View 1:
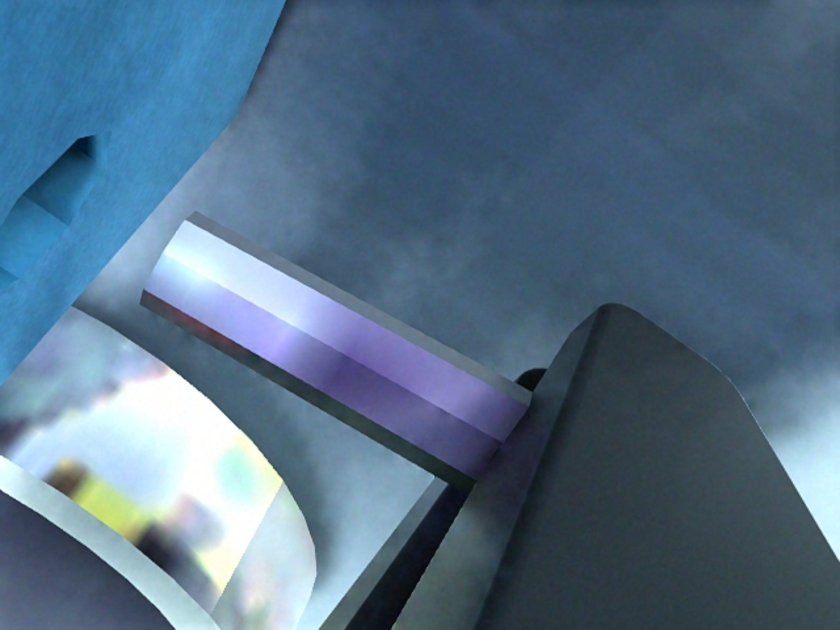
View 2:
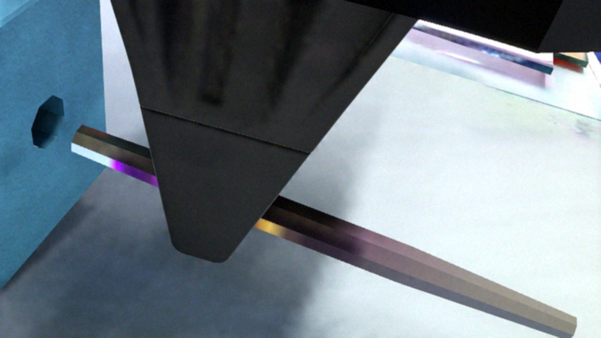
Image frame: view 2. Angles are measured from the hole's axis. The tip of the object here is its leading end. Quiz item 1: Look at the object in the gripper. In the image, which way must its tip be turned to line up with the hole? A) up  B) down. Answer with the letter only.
B
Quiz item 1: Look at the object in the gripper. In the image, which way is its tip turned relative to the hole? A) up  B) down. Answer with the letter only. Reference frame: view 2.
A
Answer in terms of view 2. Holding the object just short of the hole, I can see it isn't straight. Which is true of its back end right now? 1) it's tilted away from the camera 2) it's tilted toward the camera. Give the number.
1
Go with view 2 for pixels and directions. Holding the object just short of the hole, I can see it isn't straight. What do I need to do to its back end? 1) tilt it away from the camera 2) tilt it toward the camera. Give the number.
2
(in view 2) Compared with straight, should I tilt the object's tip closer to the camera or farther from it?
Farther from the camera.
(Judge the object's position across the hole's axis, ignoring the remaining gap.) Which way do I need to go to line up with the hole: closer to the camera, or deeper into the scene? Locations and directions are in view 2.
Closer to the camera.
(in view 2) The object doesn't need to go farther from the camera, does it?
No, it doesn't.
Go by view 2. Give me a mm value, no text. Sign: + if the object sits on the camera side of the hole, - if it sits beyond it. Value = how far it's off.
-1.5
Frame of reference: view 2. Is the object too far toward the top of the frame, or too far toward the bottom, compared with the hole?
Too far toward the bottom
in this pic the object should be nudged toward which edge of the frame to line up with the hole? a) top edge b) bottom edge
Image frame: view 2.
a
